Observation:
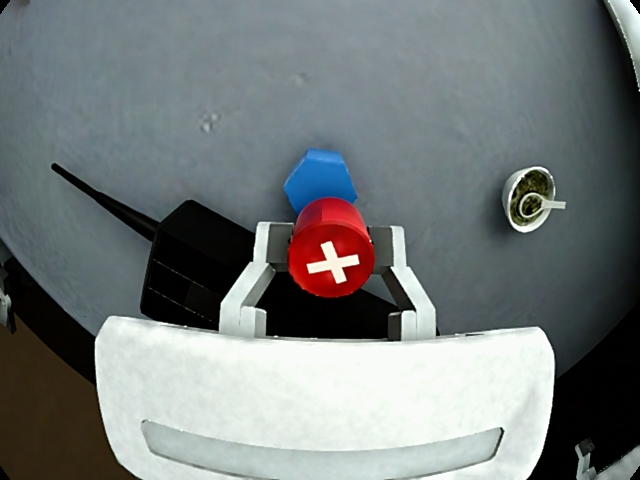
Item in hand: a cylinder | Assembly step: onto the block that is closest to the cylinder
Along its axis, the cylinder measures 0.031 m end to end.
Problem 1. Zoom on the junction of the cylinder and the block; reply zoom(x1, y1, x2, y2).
zoom(200, 100, 400, 300)
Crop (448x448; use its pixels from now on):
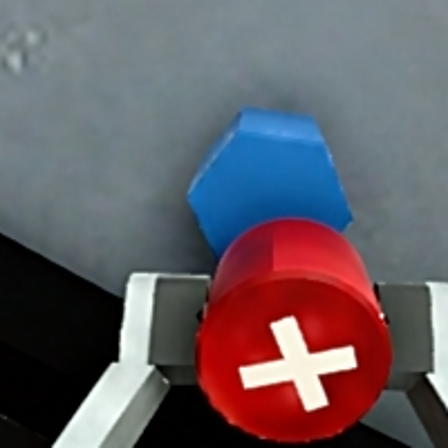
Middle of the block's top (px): [270, 208]
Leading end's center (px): [290, 291]
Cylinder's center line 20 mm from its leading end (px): [292, 335]
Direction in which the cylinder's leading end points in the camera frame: [0.02, -0.40, 0.91]
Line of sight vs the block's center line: 18°
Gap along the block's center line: 2.9 mm
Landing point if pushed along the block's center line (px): [290, 285]

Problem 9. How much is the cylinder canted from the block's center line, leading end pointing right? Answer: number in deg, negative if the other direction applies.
1

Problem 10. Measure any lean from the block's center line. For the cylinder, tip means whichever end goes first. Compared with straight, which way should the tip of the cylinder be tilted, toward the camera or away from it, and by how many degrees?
Toward the camera, 4°

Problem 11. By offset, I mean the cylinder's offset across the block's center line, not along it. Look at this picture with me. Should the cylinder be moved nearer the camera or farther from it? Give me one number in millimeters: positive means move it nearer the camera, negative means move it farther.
+16.8 mm
